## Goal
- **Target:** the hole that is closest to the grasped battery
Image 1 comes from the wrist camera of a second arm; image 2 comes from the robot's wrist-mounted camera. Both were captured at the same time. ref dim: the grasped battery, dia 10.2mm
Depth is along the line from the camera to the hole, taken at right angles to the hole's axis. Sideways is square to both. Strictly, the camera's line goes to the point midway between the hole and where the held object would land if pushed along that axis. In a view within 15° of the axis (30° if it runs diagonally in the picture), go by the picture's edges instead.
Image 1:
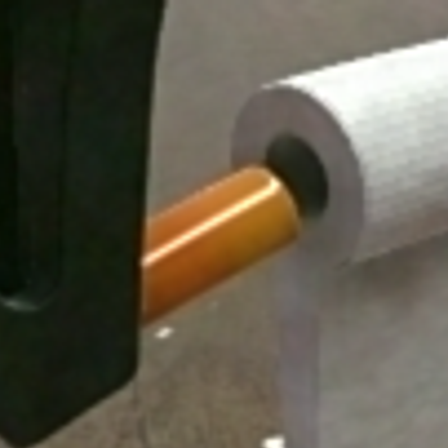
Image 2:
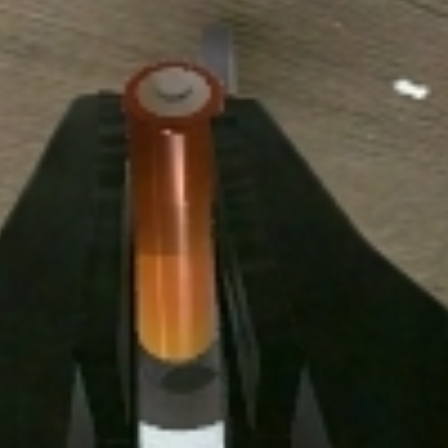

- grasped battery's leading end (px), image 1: [273, 204]
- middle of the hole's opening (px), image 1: [295, 179]
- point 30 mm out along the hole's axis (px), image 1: [56, 269]
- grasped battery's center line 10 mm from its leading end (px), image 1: [196, 246]
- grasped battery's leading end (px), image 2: [176, 331]
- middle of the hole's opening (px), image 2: [182, 353]
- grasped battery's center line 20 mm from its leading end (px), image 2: [175, 239]
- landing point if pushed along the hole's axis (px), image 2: [178, 341]
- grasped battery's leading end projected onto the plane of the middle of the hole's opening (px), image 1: [299, 195]

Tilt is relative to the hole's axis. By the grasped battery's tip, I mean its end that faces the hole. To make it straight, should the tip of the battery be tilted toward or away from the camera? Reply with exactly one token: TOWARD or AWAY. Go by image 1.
AWAY

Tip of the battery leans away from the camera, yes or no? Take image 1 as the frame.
No

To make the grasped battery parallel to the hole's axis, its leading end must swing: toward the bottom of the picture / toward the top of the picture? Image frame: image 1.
down

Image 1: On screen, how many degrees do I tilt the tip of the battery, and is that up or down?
8°, down
